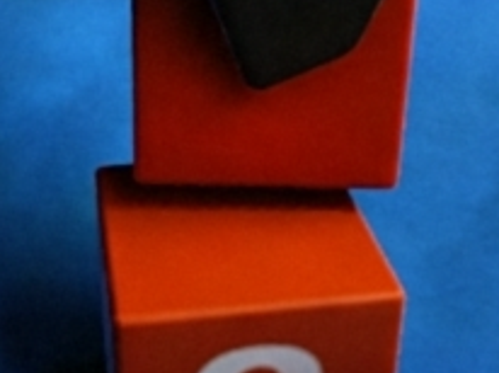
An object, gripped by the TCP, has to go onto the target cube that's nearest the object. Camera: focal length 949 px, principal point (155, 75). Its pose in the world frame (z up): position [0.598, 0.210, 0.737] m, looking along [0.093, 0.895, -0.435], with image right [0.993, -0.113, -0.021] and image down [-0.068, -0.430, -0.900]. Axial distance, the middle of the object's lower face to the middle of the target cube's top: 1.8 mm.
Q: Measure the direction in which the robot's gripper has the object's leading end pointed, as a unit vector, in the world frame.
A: [-0.03, -0.06, -1.00]
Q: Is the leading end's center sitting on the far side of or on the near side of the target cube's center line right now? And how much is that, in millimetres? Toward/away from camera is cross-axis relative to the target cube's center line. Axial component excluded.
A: 17.0 mm to the far side
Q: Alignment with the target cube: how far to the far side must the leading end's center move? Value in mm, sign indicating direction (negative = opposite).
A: -17.0
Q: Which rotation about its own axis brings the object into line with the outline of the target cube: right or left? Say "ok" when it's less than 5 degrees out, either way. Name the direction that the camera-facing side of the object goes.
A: Right
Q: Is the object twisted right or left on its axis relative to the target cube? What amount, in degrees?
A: 10 degrees left
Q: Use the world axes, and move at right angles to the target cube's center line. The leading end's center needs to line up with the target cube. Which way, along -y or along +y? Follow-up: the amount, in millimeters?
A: 16.0 mm -y
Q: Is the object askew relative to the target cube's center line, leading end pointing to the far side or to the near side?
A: Near side
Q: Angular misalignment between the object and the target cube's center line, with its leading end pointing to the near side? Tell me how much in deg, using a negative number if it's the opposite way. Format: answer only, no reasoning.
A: 4
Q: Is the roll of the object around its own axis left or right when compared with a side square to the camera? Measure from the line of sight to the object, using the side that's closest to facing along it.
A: Right
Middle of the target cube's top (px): (233, 221)
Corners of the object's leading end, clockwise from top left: (149, 85), (360, 90), (398, 193), (132, 186)
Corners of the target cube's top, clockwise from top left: (92, 162), (327, 144), (410, 294), (109, 322)
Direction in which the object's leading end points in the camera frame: [0.00, 0.93, 0.37]
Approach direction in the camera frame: [0.02, 0.90, 0.44]
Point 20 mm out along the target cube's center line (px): (236, 59)
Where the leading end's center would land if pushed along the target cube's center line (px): (258, 145)
